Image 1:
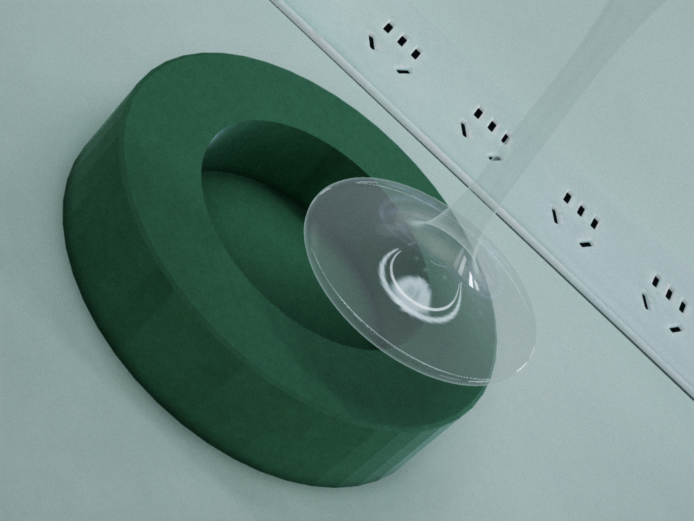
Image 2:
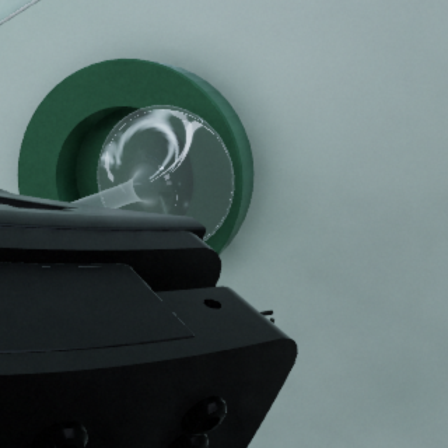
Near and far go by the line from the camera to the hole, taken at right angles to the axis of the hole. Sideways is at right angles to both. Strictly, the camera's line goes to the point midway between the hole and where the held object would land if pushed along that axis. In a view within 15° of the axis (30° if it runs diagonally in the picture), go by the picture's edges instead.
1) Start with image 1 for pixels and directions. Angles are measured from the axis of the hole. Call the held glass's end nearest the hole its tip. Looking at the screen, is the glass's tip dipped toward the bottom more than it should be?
Yes
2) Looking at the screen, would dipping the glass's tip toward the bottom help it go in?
No
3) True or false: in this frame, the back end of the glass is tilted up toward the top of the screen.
True
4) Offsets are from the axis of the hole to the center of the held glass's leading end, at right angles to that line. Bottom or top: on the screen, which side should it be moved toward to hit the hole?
top
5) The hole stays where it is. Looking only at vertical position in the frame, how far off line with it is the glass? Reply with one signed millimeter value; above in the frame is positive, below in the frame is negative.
-27 mm
